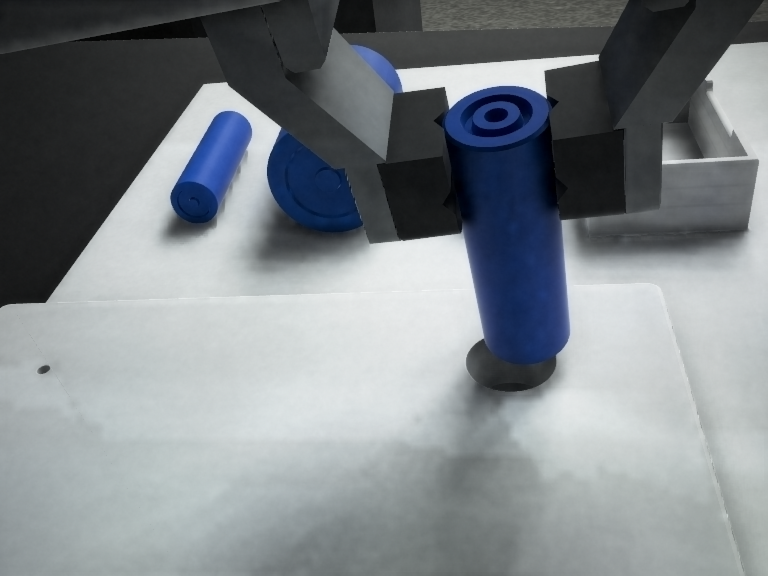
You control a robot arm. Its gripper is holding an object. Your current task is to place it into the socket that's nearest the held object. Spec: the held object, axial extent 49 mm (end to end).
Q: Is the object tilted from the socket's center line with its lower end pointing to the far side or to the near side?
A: Far side
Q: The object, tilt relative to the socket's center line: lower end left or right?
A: Right
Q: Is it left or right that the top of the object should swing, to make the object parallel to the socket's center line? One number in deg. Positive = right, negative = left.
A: 5
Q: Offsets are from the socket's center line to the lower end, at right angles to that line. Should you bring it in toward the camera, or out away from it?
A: In toward the camera
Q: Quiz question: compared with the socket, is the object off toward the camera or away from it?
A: Away from it
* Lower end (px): (526, 332)
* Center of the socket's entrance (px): (510, 360)
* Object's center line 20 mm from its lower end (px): (516, 257)
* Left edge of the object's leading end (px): (484, 335)
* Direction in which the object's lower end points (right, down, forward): [0.22, 0.68, 0.70]
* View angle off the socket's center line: 49°
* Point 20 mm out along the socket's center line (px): (507, 274)
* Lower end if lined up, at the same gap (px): (510, 340)
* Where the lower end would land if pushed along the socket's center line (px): (527, 352)
